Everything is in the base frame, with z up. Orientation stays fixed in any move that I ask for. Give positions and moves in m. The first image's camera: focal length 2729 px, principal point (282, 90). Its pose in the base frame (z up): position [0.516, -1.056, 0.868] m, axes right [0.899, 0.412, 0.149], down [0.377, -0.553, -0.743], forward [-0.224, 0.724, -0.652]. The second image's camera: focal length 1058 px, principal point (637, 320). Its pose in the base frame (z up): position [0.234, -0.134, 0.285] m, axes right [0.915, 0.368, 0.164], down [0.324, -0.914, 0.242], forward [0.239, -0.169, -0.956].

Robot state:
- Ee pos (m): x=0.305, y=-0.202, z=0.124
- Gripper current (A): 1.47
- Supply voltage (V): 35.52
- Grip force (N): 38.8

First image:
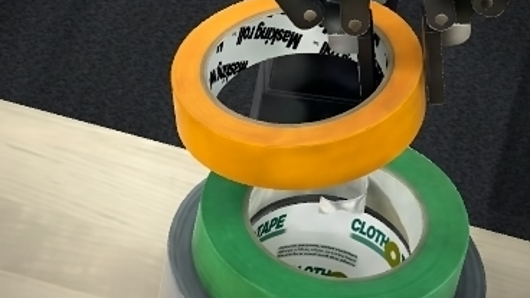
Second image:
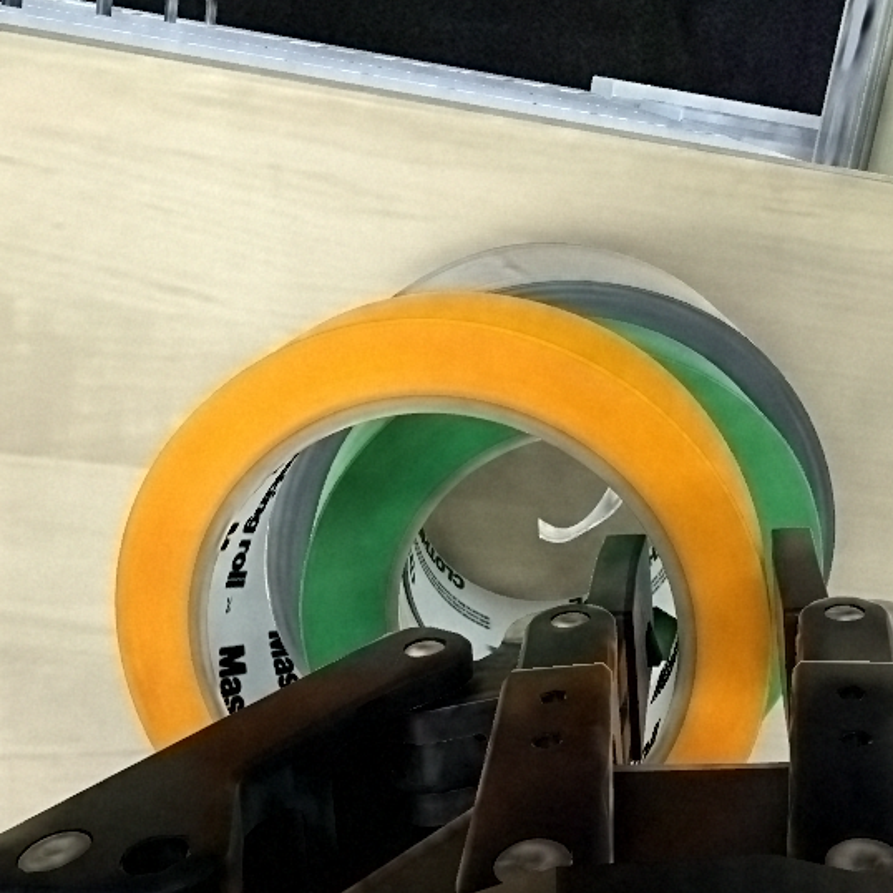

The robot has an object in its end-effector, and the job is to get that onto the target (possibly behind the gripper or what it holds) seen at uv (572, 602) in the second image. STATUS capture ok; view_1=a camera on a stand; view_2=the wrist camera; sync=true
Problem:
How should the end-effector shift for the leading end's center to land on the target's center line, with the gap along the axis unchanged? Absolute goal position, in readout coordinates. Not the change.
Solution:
x=0.334, y=-0.217, z=0.124
